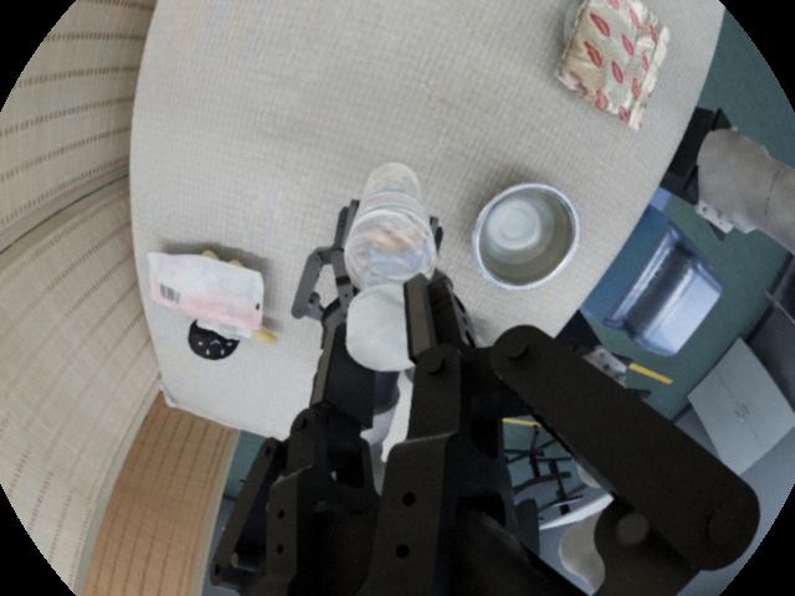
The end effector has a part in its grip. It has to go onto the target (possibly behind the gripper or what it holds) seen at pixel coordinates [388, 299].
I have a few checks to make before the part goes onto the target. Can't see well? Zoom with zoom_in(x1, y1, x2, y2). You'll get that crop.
zoom_in(290, 190, 490, 390)
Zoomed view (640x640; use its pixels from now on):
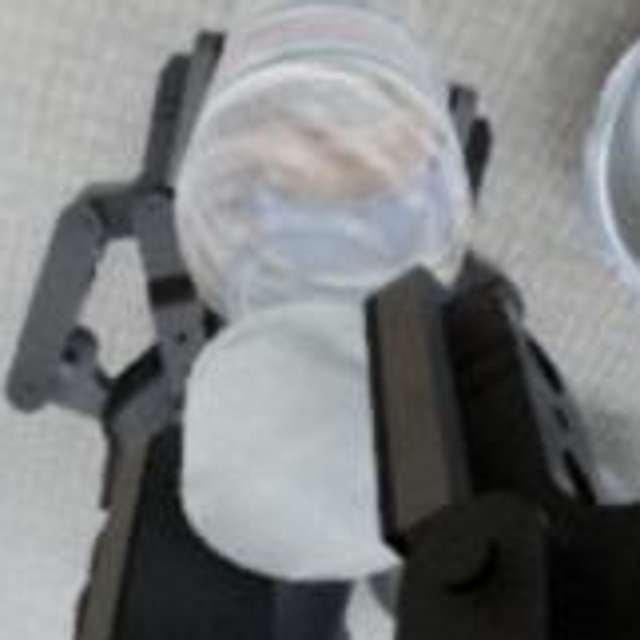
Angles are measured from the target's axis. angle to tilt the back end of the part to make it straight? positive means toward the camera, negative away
+4°
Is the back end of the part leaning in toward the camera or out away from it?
away
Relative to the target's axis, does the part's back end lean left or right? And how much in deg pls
2° right
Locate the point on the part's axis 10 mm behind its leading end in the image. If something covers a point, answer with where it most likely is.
(317, 464)
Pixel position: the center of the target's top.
(317, 351)
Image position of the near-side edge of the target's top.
(319, 282)
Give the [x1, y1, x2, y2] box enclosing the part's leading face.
[187, 301, 442, 486]
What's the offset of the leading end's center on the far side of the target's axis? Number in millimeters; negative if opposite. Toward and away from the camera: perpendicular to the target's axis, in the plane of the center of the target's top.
-15.1
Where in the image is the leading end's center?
(315, 402)
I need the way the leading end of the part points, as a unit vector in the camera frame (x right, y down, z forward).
[-0.05, -0.65, 0.76]
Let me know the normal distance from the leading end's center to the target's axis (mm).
15.1
